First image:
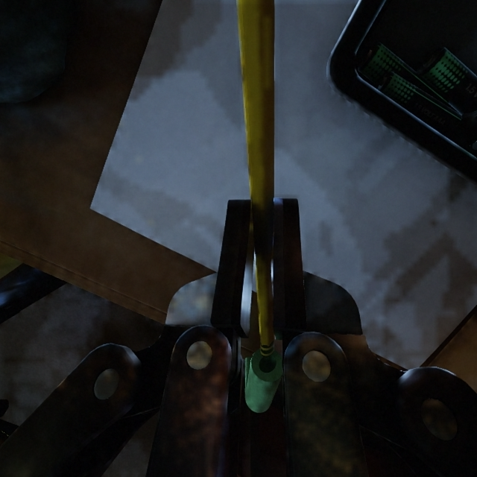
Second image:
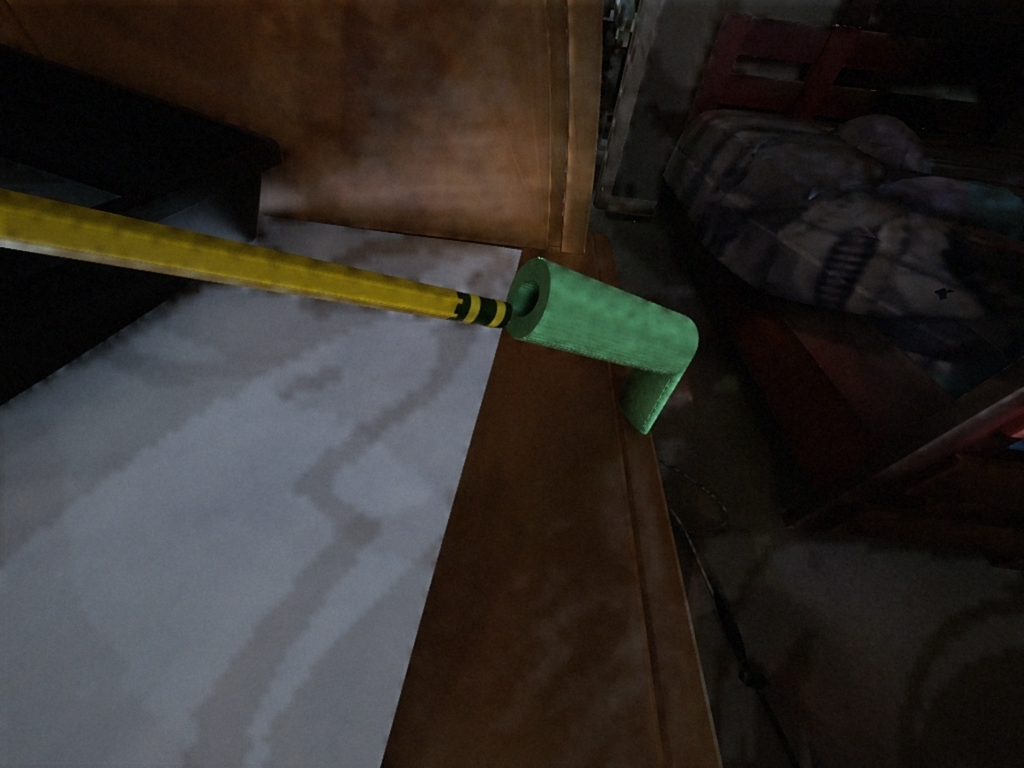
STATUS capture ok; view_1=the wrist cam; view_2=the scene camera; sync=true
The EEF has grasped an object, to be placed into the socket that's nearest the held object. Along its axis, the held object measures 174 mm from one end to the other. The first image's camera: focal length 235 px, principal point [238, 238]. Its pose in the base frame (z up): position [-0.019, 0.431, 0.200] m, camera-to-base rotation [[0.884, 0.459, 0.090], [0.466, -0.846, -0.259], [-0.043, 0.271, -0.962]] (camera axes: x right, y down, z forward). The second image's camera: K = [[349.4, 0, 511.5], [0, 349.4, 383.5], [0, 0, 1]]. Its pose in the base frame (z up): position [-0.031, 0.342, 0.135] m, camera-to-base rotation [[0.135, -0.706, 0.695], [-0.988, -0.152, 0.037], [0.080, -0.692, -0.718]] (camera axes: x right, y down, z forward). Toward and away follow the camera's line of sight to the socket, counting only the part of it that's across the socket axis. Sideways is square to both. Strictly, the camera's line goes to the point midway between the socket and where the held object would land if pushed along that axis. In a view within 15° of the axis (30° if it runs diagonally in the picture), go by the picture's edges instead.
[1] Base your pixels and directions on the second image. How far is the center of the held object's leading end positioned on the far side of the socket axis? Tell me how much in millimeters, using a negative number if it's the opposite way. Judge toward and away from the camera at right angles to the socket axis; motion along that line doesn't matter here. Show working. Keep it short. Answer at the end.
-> The second image: leading end at [506, 315], socket at [525, 298]
The first image: leading end at [268, 352], socket at [267, 363]
Let g be the gap along the axis, d the offset away from the second image's camera, and s the offset downward in the second image
s ≈ 4.8 mm
In the second image it looks 3.0 mm out along the axis: 0.87 g + 0.5 d - 0.02 s = 3.0
In the first image it looks -1.5 mm across the axis (right is positive): 0.72 d - 0.7 s = -1.5
Solving: g = 2.1 mm, d = 2.6 mm
=> 2.6

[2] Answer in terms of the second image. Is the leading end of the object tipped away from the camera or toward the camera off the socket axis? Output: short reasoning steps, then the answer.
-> If it were straight, the object would be seen about 62° from end-on
It's seen about 55° from end-on
Its tail end leans 62 - 55 = 7° toward the camera, so its leading end points away from the camera
=> Away

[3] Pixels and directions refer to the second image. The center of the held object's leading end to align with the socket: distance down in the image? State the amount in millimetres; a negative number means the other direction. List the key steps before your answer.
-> Leading end at [506, 315], socket at [525, 298]
Gap along the axis ≈ 2.1 mm
Pushed straight in, it lands at [514, 317]
Its miss has a component of 21.1 px down in the image
Scale that way ≈ 4.38 px/mm
Offset = 21.1 / 4.38 = 4.8 mm
=> -4.8

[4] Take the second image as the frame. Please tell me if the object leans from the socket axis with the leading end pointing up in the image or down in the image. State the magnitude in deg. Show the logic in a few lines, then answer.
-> Leading end at [506, 315]
50 mm back along its center line: [235, 262]
If it were straight, that would be at [242, 241]
The difference has a component of 20.6 px down in the image
At about 6.59 px/mm, that's 20.6 / 6.59 = 3.1 mm
Its tail end leans asin(3.1 / 50) = 4° that way, so its leading end points up in the image
=> Up, 4°

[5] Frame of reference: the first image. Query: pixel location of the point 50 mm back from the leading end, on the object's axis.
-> [266, 298]

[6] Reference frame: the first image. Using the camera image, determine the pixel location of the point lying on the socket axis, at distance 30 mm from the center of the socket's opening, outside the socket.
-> [275, 336]

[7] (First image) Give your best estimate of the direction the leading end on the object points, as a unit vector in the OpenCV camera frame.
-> [0.09, 0.78, 0.62]

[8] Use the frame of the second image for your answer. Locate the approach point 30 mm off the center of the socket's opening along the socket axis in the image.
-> [391, 255]

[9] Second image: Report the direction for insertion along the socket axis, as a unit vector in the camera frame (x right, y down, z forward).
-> [0.85, 0.14, 0.51]

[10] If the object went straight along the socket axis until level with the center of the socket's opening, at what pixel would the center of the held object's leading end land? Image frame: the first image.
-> [267, 353]
